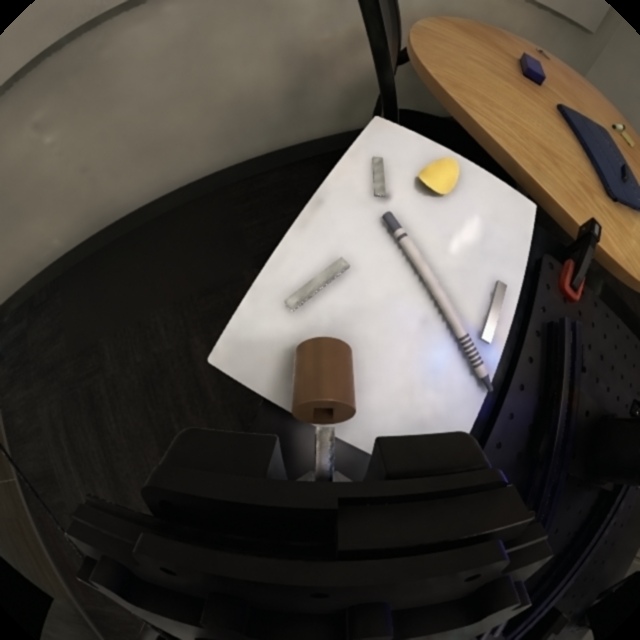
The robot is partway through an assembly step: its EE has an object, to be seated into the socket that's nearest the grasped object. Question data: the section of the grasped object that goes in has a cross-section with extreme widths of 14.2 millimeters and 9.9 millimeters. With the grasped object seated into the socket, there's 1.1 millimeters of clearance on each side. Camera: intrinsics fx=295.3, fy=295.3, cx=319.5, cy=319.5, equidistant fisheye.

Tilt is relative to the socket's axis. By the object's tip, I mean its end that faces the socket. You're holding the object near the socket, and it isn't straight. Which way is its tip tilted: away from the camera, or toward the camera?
toward
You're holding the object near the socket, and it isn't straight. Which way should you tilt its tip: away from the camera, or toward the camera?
away
